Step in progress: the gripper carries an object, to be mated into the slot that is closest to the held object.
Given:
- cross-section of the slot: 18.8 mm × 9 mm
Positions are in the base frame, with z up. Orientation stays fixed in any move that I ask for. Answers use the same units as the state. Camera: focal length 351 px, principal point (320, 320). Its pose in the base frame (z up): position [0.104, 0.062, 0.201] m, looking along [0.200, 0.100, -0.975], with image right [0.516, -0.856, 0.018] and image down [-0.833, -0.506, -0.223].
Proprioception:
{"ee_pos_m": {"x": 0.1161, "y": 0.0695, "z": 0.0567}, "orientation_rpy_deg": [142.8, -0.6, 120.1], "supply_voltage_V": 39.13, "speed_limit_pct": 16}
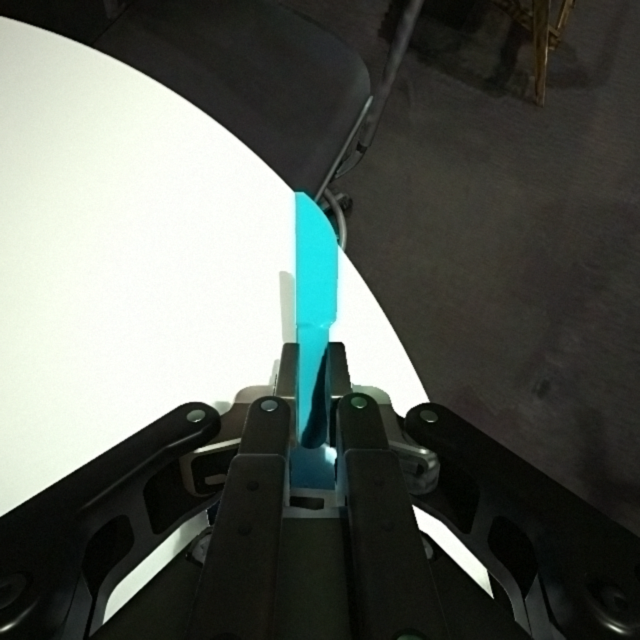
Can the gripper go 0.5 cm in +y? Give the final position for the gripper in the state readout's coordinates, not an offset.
{"x": 0.1161, "y": 0.0745, "z": 0.0567}

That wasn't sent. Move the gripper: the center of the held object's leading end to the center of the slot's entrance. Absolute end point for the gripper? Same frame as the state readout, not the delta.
{"x": 0.0922, "y": 0.0597, "z": 0.0464}

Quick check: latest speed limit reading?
16%
